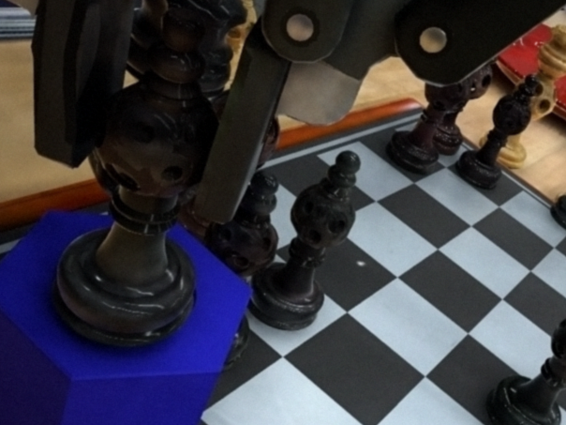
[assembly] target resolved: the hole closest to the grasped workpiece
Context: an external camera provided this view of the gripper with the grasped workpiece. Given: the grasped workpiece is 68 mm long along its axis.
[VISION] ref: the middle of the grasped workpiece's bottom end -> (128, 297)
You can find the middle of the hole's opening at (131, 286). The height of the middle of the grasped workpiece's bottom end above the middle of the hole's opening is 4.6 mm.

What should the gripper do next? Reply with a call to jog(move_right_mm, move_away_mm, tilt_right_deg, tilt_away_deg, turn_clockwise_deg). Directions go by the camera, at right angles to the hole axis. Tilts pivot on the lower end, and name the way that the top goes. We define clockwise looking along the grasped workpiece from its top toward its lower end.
jog(-0.1, 8.6, 3, 3, 0)
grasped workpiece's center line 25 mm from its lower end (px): (145, 212)
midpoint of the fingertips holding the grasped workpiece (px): (154, 167)
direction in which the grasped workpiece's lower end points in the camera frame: [-0.39, 0.70, 0.60]
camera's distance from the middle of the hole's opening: 17.4 cm
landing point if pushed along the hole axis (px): (124, 311)
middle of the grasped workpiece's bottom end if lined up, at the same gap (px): (135, 272)
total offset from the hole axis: 8.6 mm
